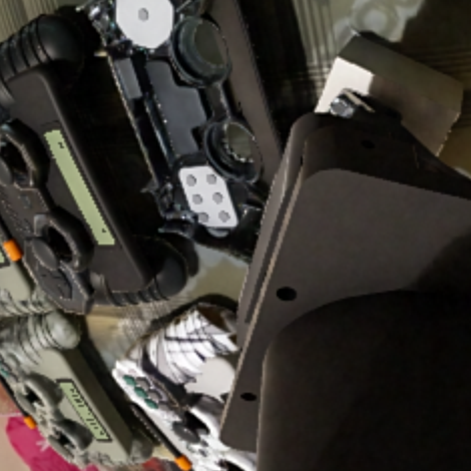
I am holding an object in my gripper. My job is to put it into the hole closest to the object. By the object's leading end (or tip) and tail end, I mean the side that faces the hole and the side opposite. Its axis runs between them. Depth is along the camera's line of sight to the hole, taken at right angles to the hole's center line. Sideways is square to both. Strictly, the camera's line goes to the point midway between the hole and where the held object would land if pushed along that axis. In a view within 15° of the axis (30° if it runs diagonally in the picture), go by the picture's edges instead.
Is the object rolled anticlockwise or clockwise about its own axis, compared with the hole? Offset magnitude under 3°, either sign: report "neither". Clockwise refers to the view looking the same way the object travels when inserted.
Clockwise
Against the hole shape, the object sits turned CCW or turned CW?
CW
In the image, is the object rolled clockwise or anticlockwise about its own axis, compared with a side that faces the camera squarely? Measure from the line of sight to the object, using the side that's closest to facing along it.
Clockwise
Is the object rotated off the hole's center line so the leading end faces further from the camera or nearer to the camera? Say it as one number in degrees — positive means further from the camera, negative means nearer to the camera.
0
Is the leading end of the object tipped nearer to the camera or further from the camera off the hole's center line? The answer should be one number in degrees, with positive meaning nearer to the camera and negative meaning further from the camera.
0
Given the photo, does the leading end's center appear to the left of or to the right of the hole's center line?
Left
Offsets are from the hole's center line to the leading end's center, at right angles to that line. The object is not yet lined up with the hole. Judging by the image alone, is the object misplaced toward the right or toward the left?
Toward the left
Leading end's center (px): (356, 113)
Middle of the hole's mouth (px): (365, 116)
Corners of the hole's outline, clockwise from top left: (345, 87), (401, 112), (385, 145), (331, 121)
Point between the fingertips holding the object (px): (370, 128)
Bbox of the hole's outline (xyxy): [331, 87, 401, 145]
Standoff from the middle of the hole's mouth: 0.4 mm
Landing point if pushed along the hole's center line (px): (356, 113)
